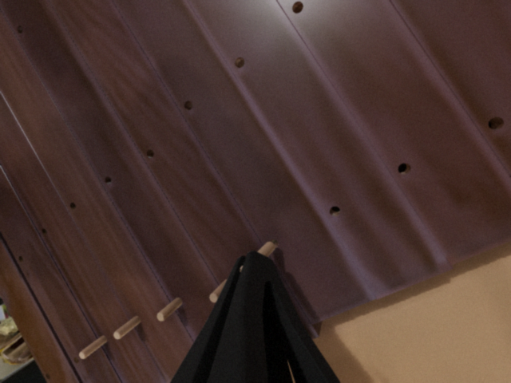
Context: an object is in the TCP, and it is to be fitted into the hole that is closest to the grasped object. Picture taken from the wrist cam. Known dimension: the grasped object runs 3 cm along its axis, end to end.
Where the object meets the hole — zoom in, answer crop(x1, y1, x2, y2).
crop(200, 190, 300, 290)
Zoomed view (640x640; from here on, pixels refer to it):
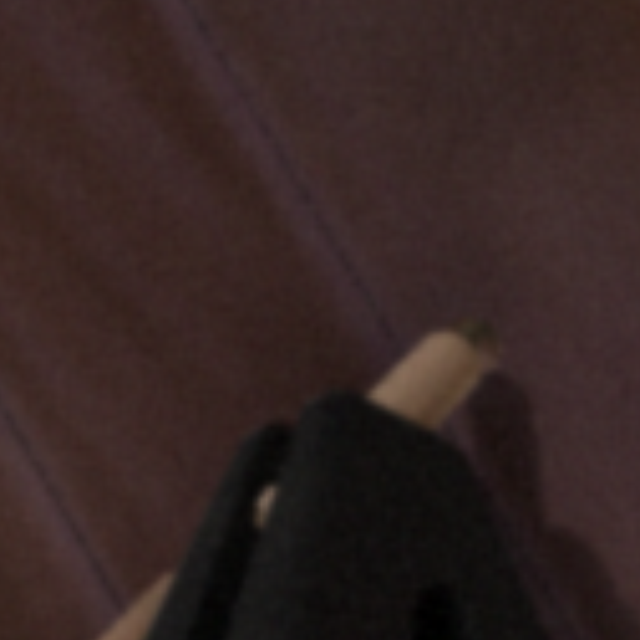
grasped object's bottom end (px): [453, 359]
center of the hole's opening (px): [472, 346]
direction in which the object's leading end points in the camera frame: [0.44, -0.23, 0.87]
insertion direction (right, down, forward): [0.33, -0.14, 0.93]
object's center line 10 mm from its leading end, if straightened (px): [418, 398]
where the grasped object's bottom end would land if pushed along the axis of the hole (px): [479, 330]

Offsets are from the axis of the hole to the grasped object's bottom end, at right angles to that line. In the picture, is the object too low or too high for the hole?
It's too high in the picture.

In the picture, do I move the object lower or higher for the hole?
Move it lower in the picture.

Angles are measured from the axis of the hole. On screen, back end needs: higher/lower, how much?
Higher, 6°

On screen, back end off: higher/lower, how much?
Lower, 6°

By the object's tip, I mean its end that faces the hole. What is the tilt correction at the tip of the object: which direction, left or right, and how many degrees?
Left, 7°

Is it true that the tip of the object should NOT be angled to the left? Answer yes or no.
no

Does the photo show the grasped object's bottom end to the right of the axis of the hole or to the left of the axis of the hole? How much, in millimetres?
1 mm right
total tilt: 10°
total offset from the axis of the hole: 2 mm
